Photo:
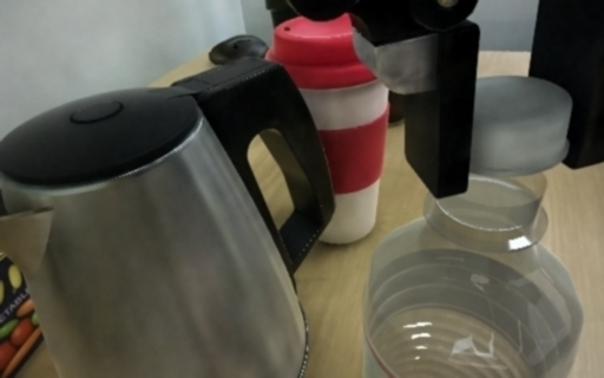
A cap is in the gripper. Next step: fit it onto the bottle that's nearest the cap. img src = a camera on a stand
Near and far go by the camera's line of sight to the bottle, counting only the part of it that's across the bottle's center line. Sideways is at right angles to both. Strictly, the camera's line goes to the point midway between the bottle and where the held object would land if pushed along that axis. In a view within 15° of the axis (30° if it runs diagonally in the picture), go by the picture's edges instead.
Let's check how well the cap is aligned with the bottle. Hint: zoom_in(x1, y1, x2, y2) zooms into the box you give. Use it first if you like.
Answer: zoom_in(380, 50, 600, 270)
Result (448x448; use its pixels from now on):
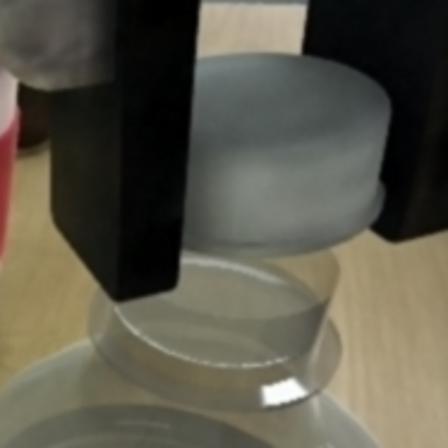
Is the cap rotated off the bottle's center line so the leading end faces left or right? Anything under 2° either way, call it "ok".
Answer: Right
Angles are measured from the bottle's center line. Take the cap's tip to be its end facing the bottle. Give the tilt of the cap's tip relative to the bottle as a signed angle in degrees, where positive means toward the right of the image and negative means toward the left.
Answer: +4°
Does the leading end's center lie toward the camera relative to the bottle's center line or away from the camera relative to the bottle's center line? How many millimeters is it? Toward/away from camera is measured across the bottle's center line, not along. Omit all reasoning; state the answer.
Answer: Away, 2.2 mm
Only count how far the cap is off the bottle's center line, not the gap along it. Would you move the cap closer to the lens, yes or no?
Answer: Yes
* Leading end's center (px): (237, 190)
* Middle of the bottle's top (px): (214, 301)
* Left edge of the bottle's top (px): (112, 282)
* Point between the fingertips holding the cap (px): (239, 231)
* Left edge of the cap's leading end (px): (111, 181)
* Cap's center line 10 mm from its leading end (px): (246, 113)
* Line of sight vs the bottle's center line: 54°
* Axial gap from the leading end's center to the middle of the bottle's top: 15.1 mm
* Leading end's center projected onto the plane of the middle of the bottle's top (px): (215, 291)
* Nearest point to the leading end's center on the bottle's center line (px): (236, 200)
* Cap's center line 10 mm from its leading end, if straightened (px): (254, 113)
